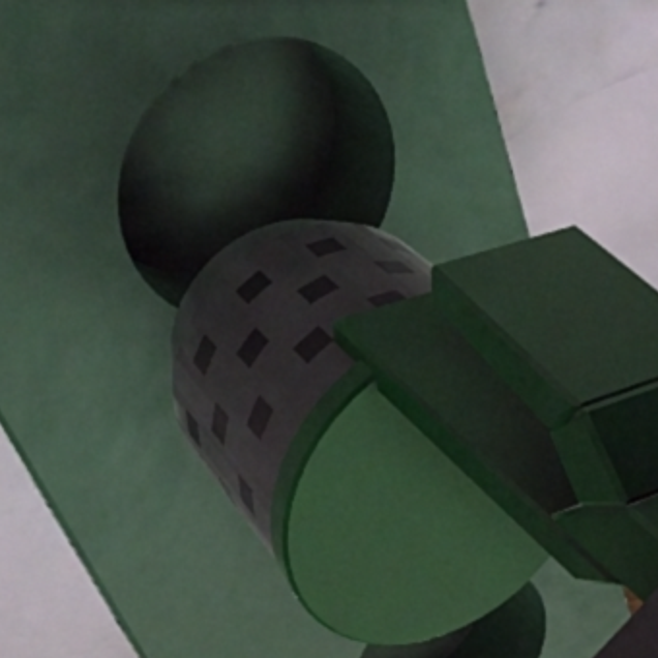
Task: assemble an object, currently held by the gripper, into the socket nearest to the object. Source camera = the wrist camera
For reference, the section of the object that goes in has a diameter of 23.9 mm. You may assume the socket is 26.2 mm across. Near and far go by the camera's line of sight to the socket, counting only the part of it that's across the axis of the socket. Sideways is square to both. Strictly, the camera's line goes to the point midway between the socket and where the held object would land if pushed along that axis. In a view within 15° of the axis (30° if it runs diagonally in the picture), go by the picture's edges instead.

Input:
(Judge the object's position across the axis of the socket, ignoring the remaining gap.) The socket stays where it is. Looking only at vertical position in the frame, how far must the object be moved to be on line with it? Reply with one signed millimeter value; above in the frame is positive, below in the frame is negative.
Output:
+8.2 mm
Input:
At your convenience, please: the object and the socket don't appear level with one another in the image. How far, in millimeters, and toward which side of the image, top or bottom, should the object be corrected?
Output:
Toward the top, 8.2 mm
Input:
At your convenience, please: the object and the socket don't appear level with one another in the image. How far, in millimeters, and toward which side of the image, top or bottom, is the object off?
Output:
Toward the bottom, 8.2 mm
